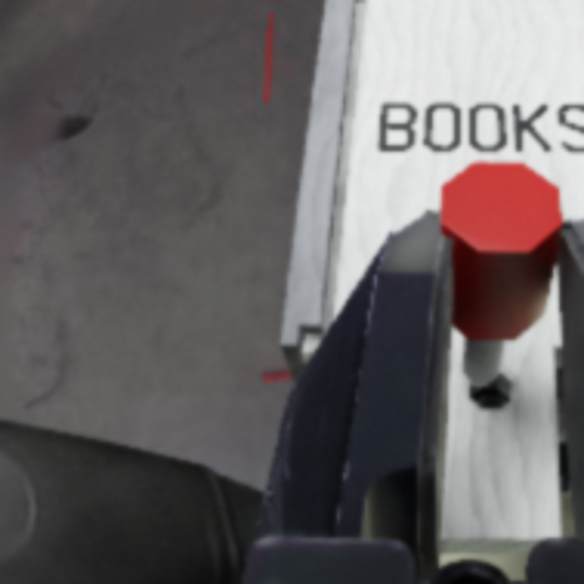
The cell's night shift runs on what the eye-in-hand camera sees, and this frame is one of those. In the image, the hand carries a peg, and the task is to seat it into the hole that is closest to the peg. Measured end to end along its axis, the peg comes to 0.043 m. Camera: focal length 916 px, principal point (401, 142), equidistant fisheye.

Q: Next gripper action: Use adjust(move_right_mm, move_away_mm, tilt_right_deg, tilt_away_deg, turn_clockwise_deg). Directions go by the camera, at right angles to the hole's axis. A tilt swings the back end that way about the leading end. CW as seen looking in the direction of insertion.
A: adjust(2.0, 2.4, -2, -4, 0)
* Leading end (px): (479, 379)
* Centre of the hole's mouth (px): (491, 387)
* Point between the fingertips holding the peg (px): (494, 250)
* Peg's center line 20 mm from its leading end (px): (488, 309)
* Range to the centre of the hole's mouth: 15.7 cm
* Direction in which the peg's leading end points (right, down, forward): [0.00, 0.71, 0.71]
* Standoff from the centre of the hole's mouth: 7.4 mm
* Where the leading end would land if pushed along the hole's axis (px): (478, 398)
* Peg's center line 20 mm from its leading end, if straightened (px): (484, 317)
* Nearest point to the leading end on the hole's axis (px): (493, 367)
